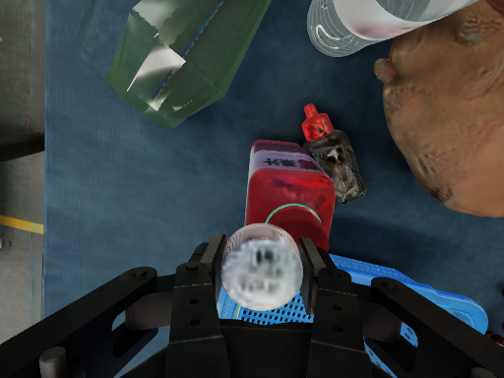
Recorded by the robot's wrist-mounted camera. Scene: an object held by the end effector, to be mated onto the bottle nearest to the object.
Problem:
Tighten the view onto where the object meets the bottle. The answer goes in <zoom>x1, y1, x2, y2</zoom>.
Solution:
<zoom>140, 138, 380, 378</zoom>
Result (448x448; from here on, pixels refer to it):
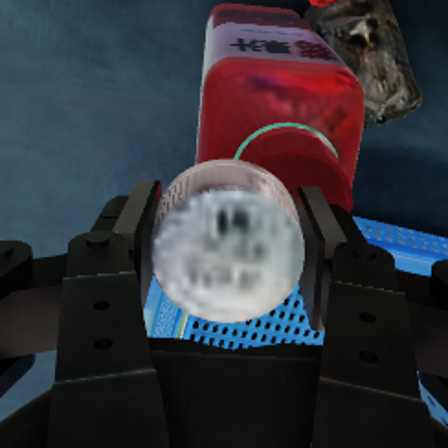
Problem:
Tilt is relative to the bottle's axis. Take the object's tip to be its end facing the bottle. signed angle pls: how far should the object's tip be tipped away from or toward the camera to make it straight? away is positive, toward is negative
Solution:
-3.7°
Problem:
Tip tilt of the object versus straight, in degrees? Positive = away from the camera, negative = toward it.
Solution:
+3.7°
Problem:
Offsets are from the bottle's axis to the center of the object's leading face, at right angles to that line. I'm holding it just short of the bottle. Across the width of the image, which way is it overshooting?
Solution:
To the left.
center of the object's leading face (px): (226, 225)
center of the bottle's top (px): (293, 203)
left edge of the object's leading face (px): (156, 235)
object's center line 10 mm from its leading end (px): (226, 244)
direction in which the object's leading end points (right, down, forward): [0.02, -0.26, 0.97]
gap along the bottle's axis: 5.8 mm
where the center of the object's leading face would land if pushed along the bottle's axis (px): (225, 214)
